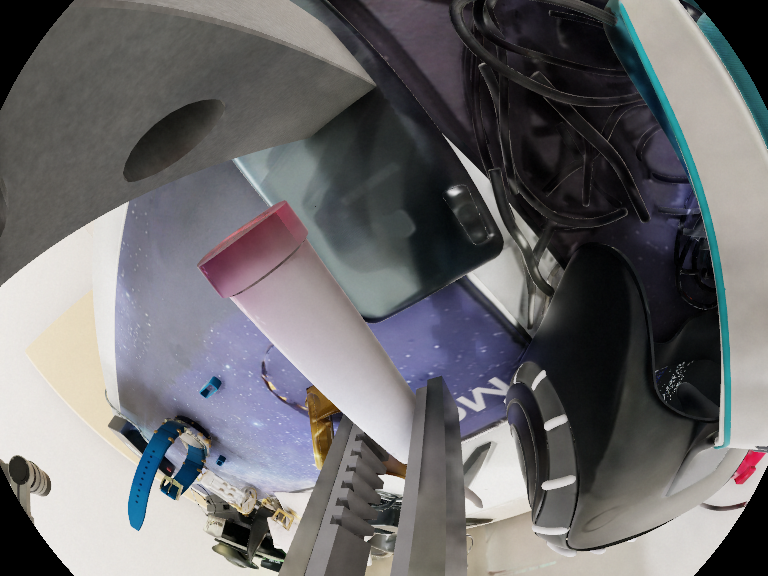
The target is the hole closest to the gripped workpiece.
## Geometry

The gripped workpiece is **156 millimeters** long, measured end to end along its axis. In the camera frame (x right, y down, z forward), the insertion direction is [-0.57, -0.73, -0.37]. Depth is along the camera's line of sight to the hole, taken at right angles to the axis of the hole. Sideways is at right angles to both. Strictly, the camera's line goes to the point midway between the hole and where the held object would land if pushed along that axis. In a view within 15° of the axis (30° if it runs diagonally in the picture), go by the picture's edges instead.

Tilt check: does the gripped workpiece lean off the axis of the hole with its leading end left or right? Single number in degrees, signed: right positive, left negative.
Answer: 4
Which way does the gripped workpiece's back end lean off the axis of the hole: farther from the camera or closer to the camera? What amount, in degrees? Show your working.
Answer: If it were straight, the gripped workpiece would be seen about 85° from end-on
It's seen about 92° from end-on
Its back end leans 92 - 85 = 7° farther from the camera, so its leading end points closer to the camera
Final answer: 7° farther
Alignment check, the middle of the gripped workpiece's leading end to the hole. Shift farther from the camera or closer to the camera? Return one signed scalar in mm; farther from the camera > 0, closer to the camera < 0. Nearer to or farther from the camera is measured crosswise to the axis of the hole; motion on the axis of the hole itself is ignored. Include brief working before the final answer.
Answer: Leading end at (239, 228), hole at (174, 139)
Gap along the axis ≈ 17.3 mm
Pushed straight in, it lands at (177, 146)
Its miss has a component of 7.1 px farther from the camera
Scale that way ≈ 2.64 px/mm
Offset = 7.1 / 2.64 = 2.7 mm
Final answer: -2.7
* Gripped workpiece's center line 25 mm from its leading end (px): (327, 344)
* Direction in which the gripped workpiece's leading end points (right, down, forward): [-0.46, -0.76, -0.46]
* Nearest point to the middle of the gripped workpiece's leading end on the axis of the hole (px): (239, 226)
